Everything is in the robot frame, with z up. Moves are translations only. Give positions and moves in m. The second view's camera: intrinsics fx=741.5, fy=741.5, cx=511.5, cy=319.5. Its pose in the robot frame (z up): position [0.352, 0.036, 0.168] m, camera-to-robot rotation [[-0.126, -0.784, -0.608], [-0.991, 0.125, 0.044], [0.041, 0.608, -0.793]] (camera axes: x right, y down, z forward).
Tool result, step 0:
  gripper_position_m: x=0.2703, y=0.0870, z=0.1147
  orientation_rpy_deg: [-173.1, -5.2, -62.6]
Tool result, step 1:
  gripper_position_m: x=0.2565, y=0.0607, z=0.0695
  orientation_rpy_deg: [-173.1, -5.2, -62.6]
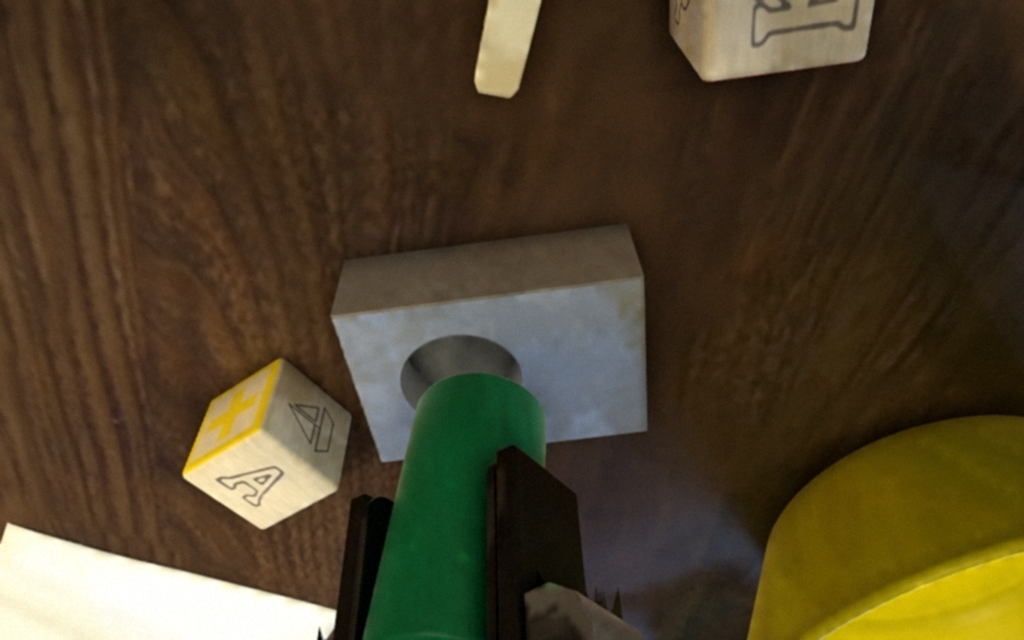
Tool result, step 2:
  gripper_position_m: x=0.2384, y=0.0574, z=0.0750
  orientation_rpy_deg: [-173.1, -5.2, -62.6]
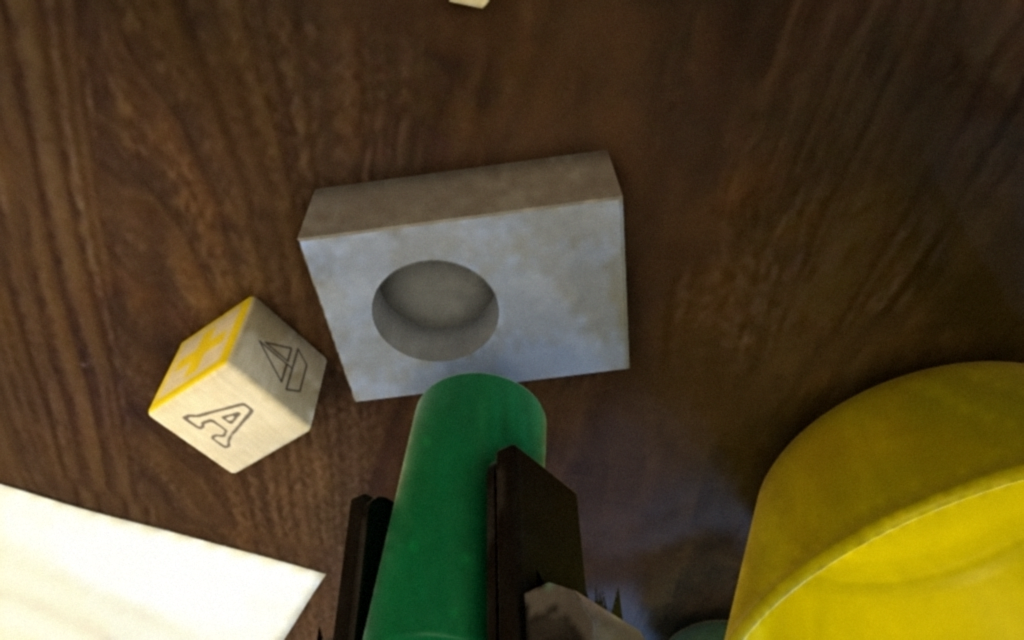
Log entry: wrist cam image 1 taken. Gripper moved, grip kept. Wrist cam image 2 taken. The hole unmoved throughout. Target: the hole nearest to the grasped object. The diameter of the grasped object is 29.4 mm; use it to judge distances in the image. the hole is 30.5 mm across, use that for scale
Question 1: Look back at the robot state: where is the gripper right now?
x=0.2384, y=0.0574, z=0.0750
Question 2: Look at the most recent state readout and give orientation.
[-173.1, -5.2, -62.6]
